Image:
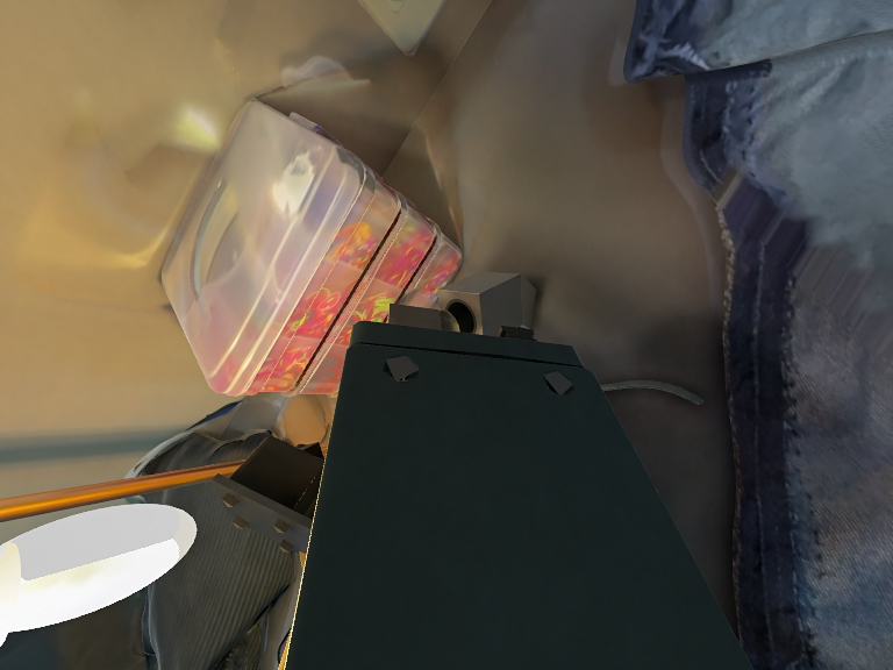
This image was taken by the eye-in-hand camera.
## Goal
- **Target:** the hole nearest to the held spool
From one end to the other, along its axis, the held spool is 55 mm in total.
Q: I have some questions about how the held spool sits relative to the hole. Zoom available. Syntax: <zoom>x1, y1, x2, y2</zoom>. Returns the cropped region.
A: <zoom>370, 250, 490, 370</zoom>
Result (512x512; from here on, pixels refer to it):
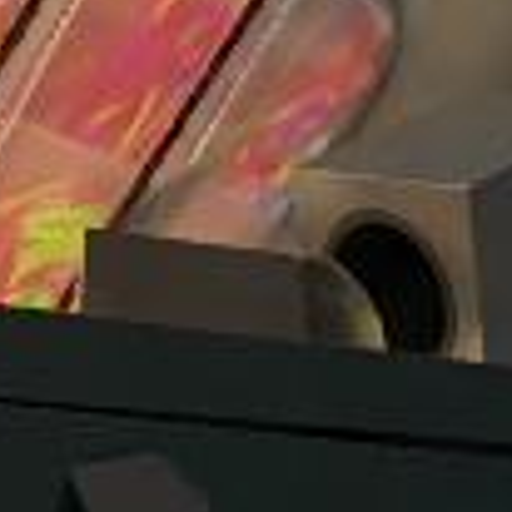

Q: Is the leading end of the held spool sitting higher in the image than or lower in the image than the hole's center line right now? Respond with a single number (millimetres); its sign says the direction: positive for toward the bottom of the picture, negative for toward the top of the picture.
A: -0.1

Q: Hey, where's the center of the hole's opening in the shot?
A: (386, 298)

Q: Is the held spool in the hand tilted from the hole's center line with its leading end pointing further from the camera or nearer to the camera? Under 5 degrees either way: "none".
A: none

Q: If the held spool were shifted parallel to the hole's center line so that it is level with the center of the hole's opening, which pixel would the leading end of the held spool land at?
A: (410, 285)

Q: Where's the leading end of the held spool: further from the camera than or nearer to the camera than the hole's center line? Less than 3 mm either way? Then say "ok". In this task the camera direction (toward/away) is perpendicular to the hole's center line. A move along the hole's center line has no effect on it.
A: Nearer

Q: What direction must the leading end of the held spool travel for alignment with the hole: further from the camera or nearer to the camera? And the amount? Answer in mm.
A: Further, 5.3 mm

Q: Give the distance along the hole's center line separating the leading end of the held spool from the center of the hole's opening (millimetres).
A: 17.1 mm

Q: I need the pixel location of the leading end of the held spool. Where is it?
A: (328, 330)
